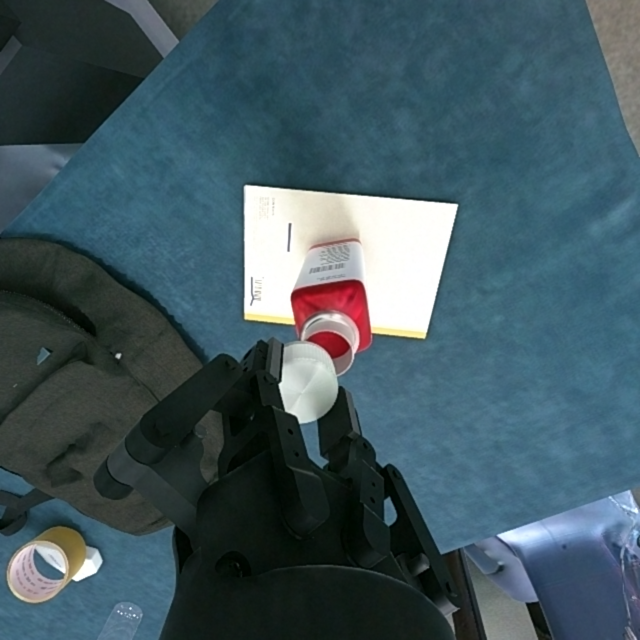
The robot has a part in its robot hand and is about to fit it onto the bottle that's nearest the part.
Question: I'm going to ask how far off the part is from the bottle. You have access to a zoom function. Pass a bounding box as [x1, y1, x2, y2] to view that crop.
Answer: [210, 280, 390, 460]
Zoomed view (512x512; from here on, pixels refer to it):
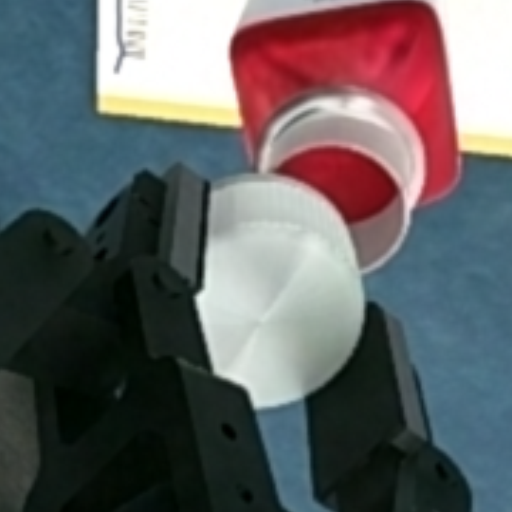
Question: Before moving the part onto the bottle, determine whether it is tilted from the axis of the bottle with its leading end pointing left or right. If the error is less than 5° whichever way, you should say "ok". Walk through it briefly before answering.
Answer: Leading end at (252, 266)
10 mm back along its center line: (256, 292)
If it were straight, that would be at (245, 295)
The difference has a component of 10.6 px right
At about 5.22 px/mm, that's 10.6 / 5.22 = 2.0 mm
Its rear end leans asin(2.0 / 10) = 12° that way, so its leading end points left
Answer: Left
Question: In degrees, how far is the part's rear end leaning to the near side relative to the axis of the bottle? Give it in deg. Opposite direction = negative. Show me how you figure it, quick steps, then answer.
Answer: Leading end at (252, 266)
10 mm back along its center line: (256, 292)
If it were straight, that would be at (245, 295)
The difference has a component of 4.4 px to the near side
At about 4.3 px/mm, that's 4.4 / 4.3 = 1.0 mm
Its rear end leans asin(1.0 / 10) = 6° that way, so its leading end points to the far side
Answer: 6
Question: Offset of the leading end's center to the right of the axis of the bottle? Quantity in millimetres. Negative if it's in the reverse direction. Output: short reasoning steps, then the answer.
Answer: Leading end at (252, 266), bottle at (331, 212)
Gap along the axis ≈ 24.6 mm
Pushed straight on, it lands at (267, 204)
Its miss has a component of 64.4 px left
Scale that way ≈ 4.55 px/mm
Offset = 64.4 / 4.55 = 14.2 mm
Answer: -14.2
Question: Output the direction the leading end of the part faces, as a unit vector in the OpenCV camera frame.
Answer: [-0.13, -0.37, 0.92]
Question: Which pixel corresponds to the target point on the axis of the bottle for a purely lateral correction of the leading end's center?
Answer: (322, 275)
